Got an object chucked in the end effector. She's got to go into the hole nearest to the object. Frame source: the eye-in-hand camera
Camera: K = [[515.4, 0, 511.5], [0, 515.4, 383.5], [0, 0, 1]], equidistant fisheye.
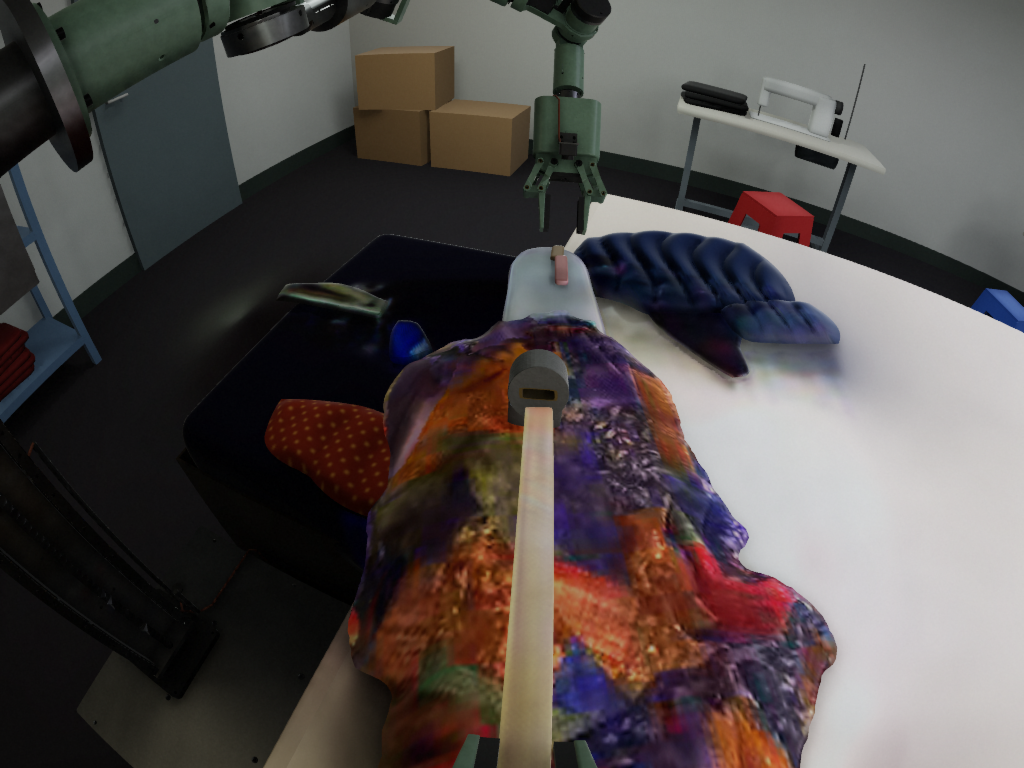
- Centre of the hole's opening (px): (538, 394)
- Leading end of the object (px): (539, 408)
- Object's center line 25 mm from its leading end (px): (538, 426)
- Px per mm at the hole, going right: 1.2
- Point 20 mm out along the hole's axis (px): (538, 407)
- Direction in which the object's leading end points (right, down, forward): [0.06, -0.49, 0.87]
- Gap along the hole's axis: 28.6 mm
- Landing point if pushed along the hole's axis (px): (539, 389)
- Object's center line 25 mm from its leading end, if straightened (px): (539, 426)
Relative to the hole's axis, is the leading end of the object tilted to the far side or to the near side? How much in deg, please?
Near side, 1 deg
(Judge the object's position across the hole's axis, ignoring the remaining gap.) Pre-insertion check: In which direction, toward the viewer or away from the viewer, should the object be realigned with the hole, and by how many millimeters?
Away from the viewer, 4.3 mm
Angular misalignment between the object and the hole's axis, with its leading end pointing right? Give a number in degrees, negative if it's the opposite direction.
1
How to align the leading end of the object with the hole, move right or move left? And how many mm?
Left, 0.8 mm
